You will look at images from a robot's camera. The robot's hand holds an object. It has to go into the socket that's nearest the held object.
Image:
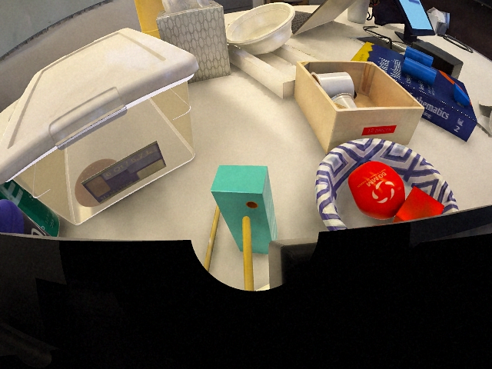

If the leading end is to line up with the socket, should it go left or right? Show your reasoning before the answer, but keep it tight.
Leading end at [246, 217], socket at [251, 204]
Gap along the axis ≈ 6.5 mm
Pushed straight in, it lands at [248, 208]
Its miss has a component of 2.9 px left
Scale that way ≈ 1.7 px/mm
Offset = 2.9 / 1.7 = 1.7 mm
Final answer: Right

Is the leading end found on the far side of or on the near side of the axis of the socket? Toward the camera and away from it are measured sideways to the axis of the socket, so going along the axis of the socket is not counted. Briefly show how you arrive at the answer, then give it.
Leading end at [246, 217], socket at [251, 204]
Gap along the axis ≈ 6.5 mm
Pushed straight in, it lands at [248, 208]
Its miss has a component of 4.2 px to the far side
Scale that way ≈ 0.91 px/mm
Offset = 4.2 / 0.91 = 4.6 mm
Final answer: Far side
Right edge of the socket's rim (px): [256, 206]
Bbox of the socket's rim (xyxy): [246, 201, 257, 207]
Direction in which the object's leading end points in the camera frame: [-0.03, -0.78, 0.62]
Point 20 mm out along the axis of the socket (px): [245, 235]
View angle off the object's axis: 60°
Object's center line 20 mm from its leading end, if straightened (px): [239, 248]
